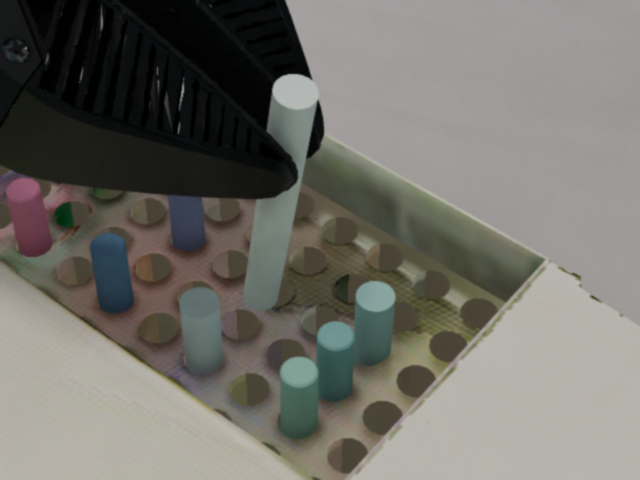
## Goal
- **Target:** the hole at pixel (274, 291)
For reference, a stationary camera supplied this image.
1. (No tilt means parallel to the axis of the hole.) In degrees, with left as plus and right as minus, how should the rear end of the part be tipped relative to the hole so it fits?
+6°

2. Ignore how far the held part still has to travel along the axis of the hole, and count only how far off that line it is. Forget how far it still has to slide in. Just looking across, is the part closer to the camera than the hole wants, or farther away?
closer

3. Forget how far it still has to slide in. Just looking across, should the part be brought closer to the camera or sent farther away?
farther away

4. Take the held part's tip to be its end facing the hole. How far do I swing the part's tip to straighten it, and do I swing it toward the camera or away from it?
7°, toward the camera

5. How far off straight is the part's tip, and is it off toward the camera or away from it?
7°, away from the camera

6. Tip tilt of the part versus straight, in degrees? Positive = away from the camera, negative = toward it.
+7°

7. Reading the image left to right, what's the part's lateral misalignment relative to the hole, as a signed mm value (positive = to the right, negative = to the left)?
-3.3 mm

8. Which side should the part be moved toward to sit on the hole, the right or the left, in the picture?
right
